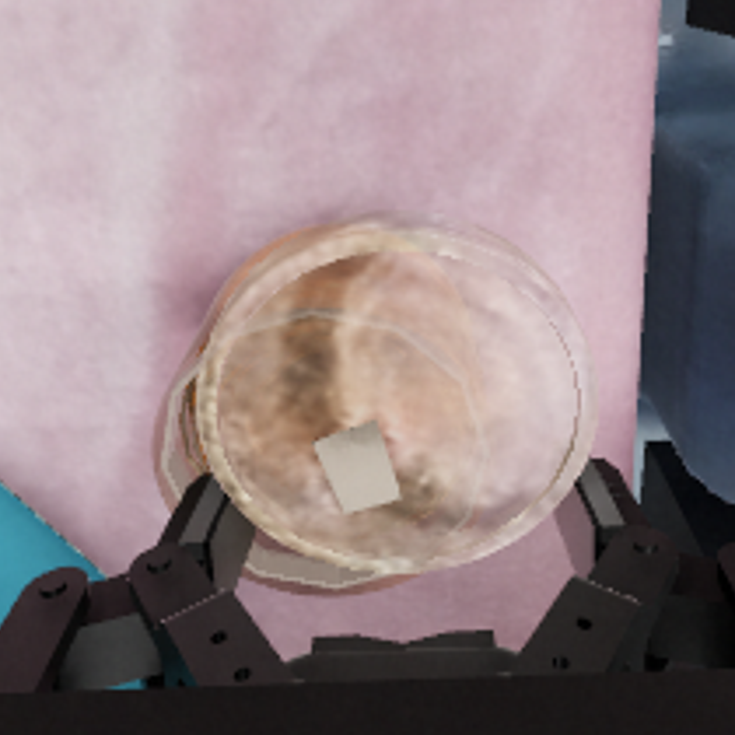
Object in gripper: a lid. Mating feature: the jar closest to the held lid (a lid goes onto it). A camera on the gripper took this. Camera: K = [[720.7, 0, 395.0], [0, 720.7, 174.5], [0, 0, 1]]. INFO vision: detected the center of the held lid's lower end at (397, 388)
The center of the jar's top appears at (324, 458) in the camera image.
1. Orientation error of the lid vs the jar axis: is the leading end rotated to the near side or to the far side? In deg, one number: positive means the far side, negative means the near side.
-1
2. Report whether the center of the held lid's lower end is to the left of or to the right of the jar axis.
Right
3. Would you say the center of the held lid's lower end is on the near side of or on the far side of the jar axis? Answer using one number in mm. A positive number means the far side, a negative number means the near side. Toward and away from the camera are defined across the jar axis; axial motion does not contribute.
-24
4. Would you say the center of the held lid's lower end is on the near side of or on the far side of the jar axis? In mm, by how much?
Near side, 24 mm
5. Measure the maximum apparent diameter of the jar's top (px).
324 px
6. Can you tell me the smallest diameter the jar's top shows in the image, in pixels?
272 px
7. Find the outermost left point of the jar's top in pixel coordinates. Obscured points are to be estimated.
(160, 446)
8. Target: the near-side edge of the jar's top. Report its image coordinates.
(334, 312)
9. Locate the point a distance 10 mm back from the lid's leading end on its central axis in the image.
(398, 415)
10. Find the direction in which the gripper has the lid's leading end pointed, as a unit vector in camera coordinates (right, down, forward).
[-0.01, -0.30, 0.95]
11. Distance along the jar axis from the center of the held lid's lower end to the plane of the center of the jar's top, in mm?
3 mm
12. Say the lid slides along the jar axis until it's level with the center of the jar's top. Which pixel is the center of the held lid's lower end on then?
(397, 380)
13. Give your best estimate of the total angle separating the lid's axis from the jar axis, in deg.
1 degree
